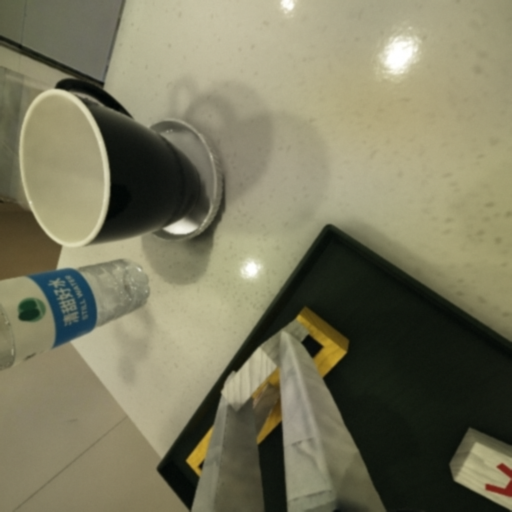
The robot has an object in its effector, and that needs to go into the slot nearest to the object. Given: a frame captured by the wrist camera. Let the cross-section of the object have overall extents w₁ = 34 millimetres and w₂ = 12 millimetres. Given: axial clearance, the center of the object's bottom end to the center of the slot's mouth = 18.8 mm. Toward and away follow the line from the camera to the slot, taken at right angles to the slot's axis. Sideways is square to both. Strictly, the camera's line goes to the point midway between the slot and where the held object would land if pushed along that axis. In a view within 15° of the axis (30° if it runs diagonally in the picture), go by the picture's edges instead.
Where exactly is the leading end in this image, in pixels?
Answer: (287, 342)
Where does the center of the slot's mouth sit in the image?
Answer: (302, 356)
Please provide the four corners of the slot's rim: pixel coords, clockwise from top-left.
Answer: (307, 333), (324, 347), (296, 378), (281, 364)
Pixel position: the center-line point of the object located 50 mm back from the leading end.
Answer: (252, 375)
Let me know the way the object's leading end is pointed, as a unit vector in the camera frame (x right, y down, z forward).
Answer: [0.45, 0.00, 0.89]
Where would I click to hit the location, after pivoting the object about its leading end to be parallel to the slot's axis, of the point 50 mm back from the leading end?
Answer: (254, 392)
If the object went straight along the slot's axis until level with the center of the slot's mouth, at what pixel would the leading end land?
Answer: (295, 330)
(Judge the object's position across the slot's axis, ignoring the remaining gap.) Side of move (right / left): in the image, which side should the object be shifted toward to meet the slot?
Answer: Right
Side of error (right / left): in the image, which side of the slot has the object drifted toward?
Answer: Left
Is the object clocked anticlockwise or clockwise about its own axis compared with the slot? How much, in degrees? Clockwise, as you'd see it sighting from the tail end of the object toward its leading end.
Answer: clockwise, 2.8 degrees
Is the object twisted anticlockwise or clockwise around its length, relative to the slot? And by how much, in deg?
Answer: clockwise, 2.8 degrees
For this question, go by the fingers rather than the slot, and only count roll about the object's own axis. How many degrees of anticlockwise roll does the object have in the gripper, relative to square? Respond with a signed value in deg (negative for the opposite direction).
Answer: 12.0
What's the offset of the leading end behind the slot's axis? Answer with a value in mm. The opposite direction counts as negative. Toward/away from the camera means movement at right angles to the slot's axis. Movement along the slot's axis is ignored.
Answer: -16.0
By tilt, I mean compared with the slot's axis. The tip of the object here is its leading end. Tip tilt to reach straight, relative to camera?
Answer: 8.5° toward the camera.
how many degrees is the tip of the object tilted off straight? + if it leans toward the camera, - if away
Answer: -8.5°
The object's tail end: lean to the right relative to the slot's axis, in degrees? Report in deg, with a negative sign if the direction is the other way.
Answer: -5.2
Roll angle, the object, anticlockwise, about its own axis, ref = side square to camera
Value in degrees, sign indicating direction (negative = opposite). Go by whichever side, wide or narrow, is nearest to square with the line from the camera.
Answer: 4.0
